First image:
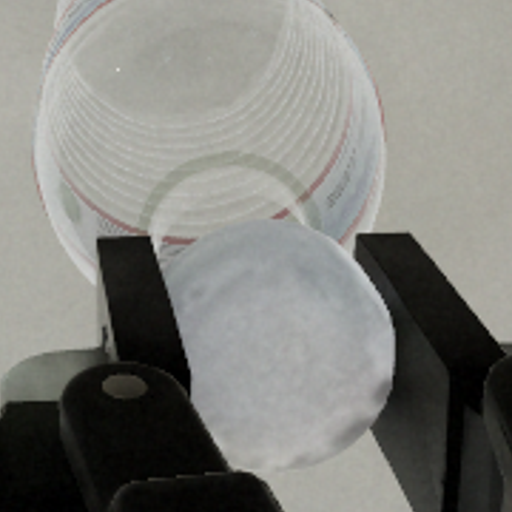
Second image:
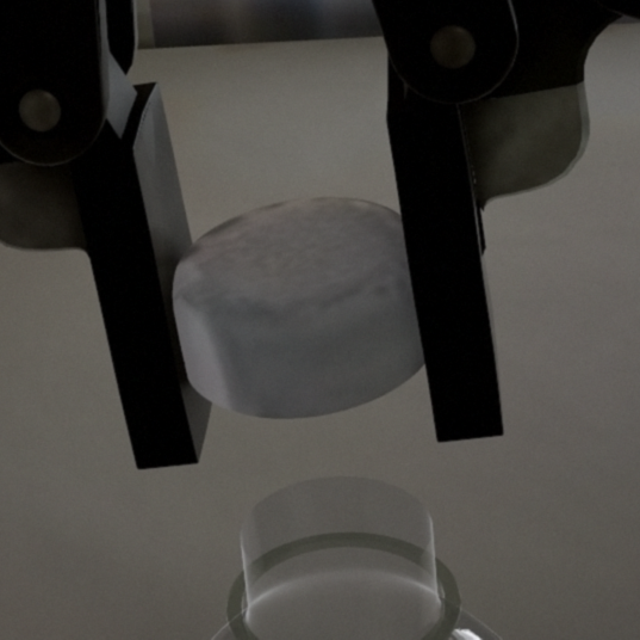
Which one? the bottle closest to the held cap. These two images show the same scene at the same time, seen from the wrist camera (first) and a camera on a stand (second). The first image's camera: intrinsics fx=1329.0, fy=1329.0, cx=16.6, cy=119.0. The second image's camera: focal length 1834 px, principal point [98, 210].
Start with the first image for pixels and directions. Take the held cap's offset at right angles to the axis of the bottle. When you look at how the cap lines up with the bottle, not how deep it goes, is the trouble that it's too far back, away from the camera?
No
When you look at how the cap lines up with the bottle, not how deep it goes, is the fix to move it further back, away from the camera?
Yes
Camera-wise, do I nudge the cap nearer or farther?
farther
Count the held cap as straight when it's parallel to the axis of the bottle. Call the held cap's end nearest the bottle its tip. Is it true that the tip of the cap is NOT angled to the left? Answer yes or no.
no
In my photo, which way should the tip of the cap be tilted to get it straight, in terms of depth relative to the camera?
Toward the camera
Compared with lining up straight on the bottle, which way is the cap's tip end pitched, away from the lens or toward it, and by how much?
Away from the lens, 2.1°
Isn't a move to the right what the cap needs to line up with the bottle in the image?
No
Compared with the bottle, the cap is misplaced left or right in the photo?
Right
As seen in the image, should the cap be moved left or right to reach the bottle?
Left
